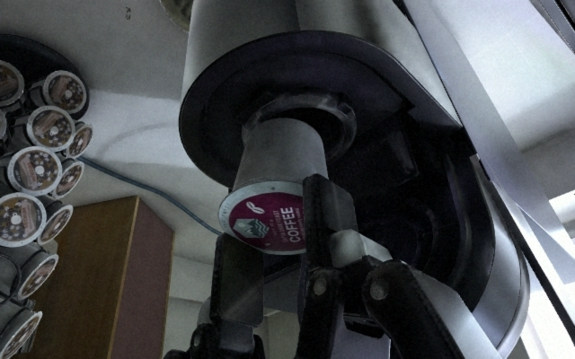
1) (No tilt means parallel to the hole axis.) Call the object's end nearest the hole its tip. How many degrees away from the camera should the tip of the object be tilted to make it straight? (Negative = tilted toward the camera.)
-8°

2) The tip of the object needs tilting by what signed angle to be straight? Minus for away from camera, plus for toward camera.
+8°

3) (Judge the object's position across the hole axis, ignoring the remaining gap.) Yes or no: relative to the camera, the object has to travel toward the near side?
No

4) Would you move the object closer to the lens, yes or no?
No

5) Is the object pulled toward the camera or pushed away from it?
pulled

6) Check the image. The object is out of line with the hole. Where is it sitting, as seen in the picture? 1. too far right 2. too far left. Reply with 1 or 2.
2

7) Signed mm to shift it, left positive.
-8.0 mm

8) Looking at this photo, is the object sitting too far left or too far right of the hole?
It's sitting too far left.

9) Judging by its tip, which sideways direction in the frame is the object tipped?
Right
